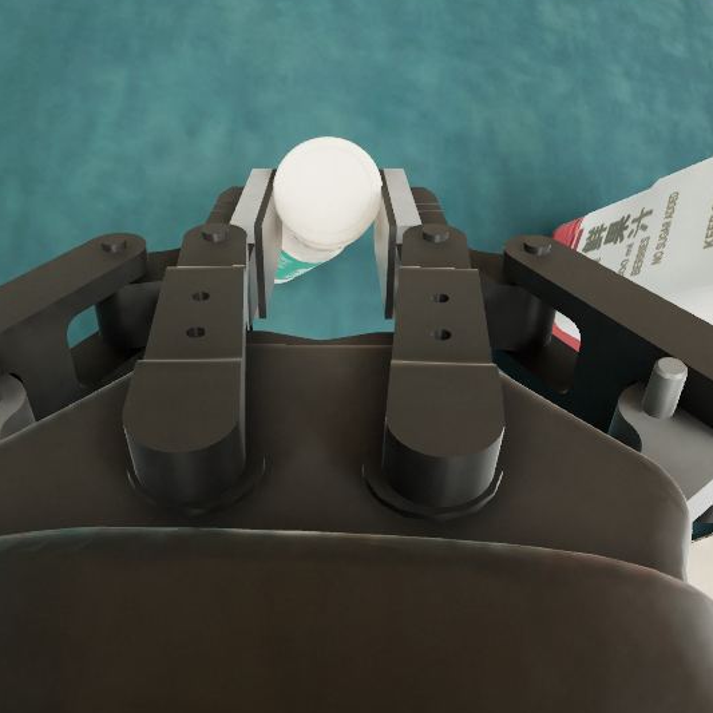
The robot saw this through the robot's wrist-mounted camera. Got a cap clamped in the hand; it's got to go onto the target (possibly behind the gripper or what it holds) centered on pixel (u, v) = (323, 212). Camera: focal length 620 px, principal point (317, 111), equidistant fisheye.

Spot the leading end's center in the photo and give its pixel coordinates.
(327, 202)
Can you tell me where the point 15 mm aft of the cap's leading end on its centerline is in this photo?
(327, 195)
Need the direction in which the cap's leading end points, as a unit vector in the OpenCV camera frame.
[0.02, 0.26, 0.97]
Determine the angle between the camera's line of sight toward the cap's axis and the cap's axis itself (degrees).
6
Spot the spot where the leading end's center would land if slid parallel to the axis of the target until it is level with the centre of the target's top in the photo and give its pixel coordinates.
(324, 205)
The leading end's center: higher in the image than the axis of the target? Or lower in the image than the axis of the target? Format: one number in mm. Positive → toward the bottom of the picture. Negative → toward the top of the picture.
-1.8
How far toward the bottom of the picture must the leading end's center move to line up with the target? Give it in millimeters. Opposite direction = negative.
1.8
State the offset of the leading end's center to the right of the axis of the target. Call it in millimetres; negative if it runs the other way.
0.2
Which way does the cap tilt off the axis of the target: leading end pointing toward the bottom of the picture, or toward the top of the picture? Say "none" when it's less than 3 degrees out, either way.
up
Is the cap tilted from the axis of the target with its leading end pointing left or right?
right
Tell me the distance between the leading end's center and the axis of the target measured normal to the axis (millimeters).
1.8
